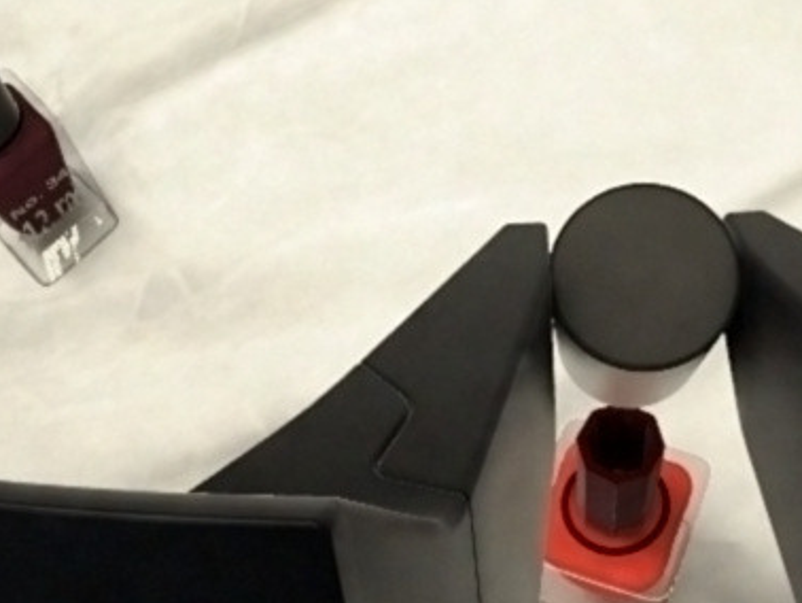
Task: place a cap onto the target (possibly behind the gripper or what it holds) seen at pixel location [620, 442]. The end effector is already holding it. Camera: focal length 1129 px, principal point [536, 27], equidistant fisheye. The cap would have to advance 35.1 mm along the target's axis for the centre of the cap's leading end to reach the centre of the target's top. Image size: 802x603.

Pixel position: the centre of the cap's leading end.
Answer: [630, 336]
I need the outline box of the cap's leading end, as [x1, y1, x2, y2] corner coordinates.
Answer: [557, 265, 702, 408]
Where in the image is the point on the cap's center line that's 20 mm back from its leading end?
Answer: [637, 305]
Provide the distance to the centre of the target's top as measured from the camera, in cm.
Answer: 16.4 cm
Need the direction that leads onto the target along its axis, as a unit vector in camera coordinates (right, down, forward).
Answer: [0.04, 0.65, 0.76]
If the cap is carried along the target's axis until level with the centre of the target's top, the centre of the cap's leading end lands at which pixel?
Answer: [622, 438]
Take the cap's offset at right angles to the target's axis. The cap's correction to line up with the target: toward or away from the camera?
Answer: Toward
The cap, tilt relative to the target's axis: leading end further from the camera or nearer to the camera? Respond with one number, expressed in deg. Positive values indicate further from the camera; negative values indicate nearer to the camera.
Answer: +16
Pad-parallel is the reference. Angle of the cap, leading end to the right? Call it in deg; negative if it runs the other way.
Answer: +2
